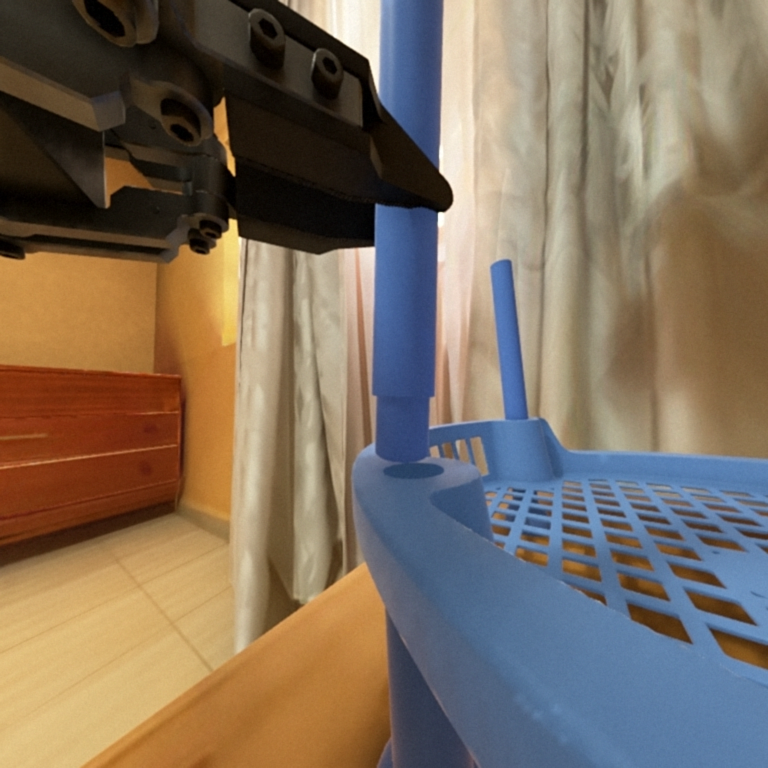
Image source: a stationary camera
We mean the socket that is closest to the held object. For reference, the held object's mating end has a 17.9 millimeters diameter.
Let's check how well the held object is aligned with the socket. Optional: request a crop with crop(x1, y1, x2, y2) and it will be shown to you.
crop(270, 240, 540, 510)
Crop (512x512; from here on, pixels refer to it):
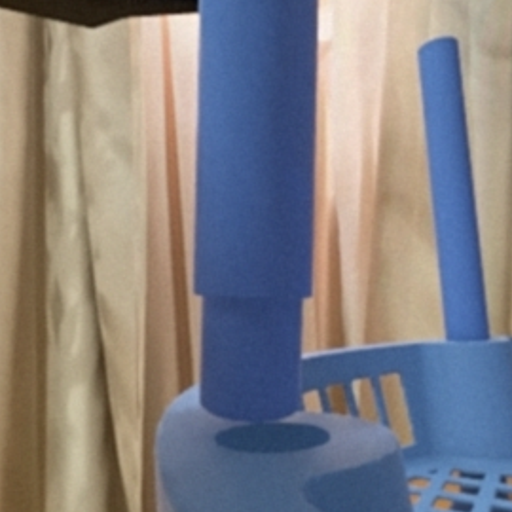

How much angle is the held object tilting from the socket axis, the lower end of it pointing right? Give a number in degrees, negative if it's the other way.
-5

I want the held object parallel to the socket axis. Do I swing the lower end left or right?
right

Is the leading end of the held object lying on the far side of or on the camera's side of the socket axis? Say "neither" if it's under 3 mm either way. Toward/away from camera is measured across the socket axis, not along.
far side

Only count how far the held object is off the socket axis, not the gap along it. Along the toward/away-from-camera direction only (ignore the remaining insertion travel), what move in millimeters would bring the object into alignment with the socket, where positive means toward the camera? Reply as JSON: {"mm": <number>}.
{"mm": 6.4}

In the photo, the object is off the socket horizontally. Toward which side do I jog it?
The right side

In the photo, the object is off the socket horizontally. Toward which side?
The left side

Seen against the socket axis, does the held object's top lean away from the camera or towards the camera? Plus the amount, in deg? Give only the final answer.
towards, 5°

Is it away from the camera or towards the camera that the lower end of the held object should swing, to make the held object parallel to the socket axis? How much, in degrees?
towards, 5°
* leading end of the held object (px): (249, 407)
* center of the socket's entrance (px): (271, 435)
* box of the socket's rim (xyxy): [214, 422, 329, 452]
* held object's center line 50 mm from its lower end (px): (255, 126)
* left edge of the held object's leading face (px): (199, 405)
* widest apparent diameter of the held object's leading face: 102 px
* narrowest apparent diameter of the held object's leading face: 29 px
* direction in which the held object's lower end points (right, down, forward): [-0.02, 1.00, 0.00]
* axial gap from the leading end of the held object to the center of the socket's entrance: 3.4 mm
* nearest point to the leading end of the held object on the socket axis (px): (270, 414)
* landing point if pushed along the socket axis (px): (250, 427)
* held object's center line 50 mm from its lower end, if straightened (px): (233, 136)
